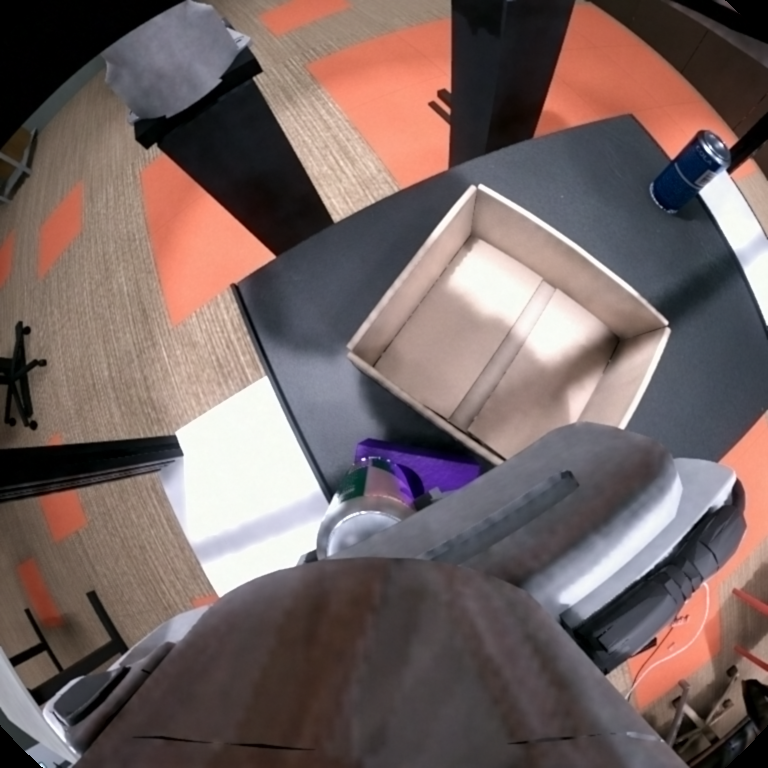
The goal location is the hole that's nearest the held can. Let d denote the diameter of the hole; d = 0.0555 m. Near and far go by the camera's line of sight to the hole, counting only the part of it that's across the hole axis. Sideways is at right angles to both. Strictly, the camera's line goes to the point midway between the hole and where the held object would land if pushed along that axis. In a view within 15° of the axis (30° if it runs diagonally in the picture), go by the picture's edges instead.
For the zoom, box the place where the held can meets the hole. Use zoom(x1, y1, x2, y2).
zoom(280, 380, 480, 580)
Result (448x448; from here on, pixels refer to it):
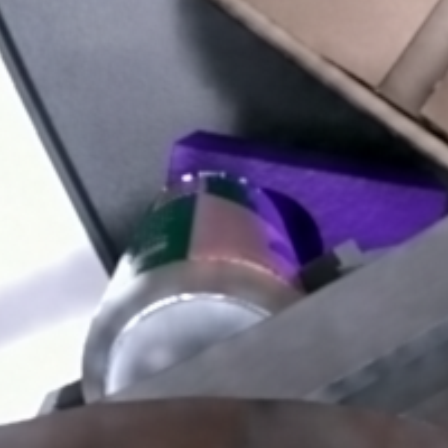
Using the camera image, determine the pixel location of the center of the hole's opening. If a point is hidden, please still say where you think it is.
(253, 255)
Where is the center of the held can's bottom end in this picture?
(211, 242)
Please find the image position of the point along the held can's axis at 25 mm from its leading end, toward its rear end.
(211, 258)
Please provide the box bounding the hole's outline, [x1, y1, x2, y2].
[184, 186, 324, 321]
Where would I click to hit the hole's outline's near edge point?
(286, 194)
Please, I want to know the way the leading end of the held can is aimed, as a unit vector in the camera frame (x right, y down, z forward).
[-0.02, 0.07, 1.00]
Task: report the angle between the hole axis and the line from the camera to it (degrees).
16
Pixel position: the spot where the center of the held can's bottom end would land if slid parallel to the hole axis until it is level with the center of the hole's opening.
(222, 226)
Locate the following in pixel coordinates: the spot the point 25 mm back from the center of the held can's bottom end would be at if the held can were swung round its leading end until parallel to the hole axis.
(200, 259)
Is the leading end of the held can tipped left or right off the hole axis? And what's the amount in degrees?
7 degrees left
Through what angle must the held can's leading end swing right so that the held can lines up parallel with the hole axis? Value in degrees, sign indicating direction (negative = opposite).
7
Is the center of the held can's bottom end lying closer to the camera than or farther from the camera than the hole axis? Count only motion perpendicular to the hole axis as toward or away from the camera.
Closer
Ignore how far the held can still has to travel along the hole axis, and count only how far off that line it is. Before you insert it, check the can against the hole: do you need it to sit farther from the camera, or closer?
Farther
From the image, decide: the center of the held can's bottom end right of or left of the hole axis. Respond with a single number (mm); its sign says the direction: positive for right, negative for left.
-16.1
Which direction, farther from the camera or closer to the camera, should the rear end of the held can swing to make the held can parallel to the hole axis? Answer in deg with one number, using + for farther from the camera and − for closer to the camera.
4
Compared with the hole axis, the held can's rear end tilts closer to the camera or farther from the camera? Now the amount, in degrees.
4 degrees closer
